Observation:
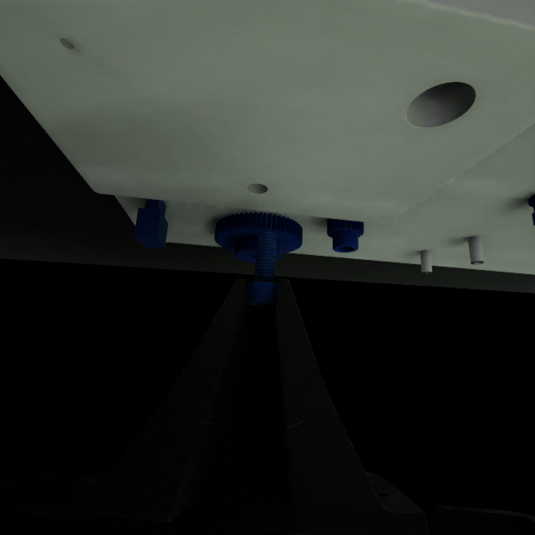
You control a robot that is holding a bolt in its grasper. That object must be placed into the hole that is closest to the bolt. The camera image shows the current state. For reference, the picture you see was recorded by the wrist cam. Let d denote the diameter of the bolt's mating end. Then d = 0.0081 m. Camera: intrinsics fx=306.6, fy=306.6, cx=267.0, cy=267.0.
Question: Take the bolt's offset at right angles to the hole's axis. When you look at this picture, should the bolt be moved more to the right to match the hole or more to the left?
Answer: left
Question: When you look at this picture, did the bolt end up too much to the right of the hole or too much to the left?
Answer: right
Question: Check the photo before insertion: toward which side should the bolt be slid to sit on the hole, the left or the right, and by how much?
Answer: The left, 5.1 mm
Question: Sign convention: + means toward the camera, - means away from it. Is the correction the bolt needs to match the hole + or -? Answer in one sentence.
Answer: The correction is -.
